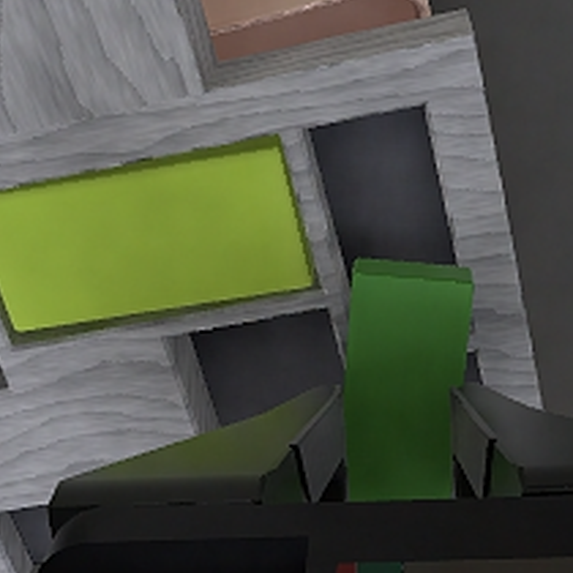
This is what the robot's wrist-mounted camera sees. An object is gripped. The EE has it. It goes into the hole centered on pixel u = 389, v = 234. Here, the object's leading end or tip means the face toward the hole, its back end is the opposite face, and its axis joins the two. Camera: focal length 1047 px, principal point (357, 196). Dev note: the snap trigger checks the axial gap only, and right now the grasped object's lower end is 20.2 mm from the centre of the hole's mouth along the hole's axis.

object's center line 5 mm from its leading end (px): (402, 395)
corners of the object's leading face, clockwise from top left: (354, 255), (472, 265), (447, 499), (337, 488)
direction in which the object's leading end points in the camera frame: [0.06, -0.29, 0.96]
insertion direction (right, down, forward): [0.03, -0.42, 0.91]
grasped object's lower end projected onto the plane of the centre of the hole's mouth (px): (401, 318)
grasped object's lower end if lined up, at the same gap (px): (389, 291)

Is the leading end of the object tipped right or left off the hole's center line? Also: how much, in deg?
right, 1 deg

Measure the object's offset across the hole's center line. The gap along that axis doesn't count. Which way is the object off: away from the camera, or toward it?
away

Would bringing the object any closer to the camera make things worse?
No

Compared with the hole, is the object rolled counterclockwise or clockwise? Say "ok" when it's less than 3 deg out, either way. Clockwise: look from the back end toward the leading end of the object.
clockwise

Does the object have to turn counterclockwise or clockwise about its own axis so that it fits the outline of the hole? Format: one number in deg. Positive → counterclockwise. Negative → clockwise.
+16

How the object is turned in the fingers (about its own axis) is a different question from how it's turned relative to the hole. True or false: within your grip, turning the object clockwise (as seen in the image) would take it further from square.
True

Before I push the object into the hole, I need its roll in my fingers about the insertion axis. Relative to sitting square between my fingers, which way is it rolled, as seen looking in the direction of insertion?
Clockwise

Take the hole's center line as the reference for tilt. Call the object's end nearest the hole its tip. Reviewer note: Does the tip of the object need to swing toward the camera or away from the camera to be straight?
The tip needs to swing 8° toward the camera.
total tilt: 8 deg
